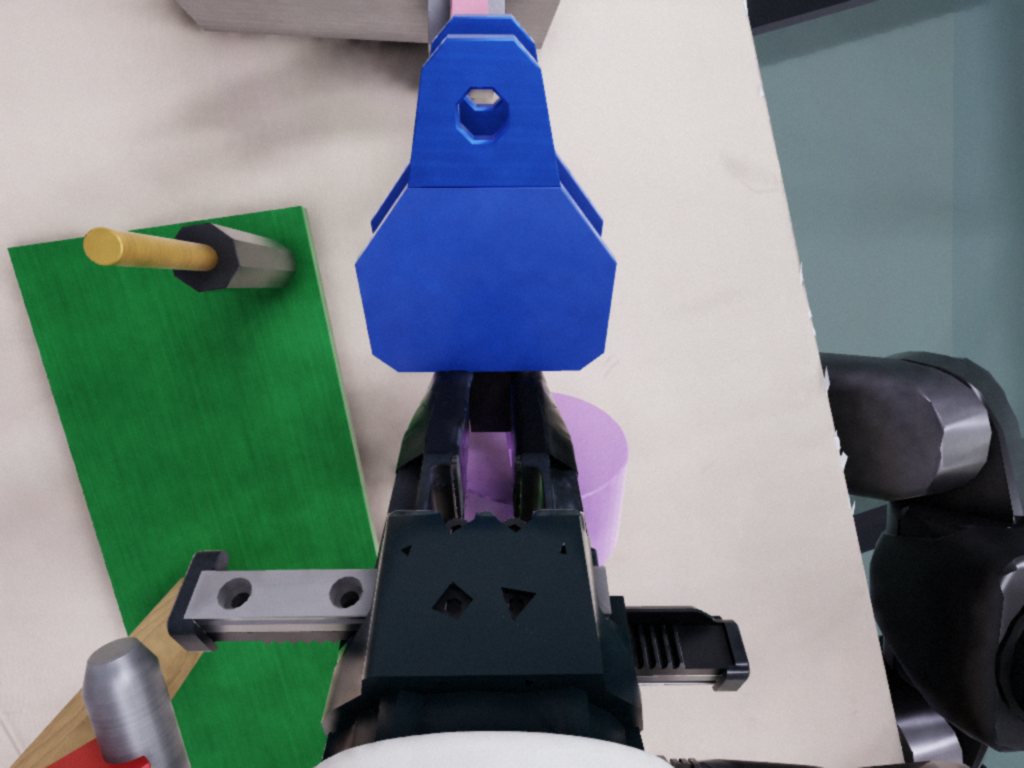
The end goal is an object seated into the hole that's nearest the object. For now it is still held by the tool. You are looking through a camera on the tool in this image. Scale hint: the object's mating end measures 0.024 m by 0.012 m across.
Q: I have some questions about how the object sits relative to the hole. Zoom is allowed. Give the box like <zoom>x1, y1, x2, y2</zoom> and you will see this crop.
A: <zoom>210, 50, 700, 540</zoom>
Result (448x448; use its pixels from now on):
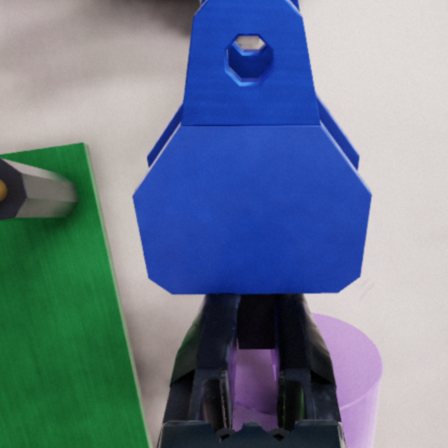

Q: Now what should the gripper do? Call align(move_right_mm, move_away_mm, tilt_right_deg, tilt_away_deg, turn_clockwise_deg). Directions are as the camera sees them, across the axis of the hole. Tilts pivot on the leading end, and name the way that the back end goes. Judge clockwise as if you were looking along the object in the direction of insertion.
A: align(12.5, -0.1, 0, 11, -5)

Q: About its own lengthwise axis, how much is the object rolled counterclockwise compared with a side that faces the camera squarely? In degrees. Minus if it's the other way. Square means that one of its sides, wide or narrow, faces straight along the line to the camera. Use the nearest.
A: -1

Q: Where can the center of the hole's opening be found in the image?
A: (293, 355)

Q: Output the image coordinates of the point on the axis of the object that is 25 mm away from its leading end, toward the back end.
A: (255, 265)

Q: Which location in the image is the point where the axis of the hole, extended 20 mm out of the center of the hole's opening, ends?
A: (294, 306)

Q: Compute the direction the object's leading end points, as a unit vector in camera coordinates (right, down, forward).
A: [-0.01, 0.75, 0.66]

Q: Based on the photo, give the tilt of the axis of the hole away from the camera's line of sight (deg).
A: 55

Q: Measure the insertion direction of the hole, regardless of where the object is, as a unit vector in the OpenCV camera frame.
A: [0.00, 0.87, 0.50]

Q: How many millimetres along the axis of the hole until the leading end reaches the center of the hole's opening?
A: 13 mm

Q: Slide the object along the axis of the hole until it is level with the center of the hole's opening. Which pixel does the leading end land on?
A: (257, 355)

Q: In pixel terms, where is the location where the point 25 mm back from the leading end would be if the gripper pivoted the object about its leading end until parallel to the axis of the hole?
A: (255, 257)

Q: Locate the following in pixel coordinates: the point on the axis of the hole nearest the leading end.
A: (293, 324)
